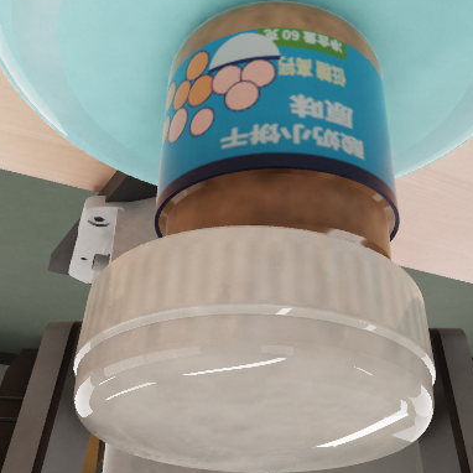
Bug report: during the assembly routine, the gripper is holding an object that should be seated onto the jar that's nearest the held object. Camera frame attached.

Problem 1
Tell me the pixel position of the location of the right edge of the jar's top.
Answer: (391, 275)
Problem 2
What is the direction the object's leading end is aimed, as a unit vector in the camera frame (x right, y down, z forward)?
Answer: [0.02, -0.82, 0.57]
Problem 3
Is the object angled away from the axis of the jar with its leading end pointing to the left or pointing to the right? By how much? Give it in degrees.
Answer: 1° right
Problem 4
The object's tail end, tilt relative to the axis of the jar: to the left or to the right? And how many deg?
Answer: 1° left
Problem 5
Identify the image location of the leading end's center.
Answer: (255, 320)
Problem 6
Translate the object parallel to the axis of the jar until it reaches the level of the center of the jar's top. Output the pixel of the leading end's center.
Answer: (256, 233)
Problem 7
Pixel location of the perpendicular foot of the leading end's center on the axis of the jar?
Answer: (277, 351)
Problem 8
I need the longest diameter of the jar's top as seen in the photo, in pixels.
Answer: 230
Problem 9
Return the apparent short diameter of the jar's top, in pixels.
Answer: 89
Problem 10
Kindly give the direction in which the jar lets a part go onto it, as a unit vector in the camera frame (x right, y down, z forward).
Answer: [0.00, -0.90, 0.44]
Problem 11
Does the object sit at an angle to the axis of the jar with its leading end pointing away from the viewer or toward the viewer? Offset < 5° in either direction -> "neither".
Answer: away
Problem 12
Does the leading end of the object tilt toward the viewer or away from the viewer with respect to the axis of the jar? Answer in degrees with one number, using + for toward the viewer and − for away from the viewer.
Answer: -9
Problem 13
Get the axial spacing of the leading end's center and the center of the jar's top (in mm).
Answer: 21.0
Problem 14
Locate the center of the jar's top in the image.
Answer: (276, 275)
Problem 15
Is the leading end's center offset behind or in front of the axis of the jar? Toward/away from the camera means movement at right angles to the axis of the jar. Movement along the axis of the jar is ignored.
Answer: in front
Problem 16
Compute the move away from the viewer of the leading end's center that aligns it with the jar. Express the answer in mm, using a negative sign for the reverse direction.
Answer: 26.0
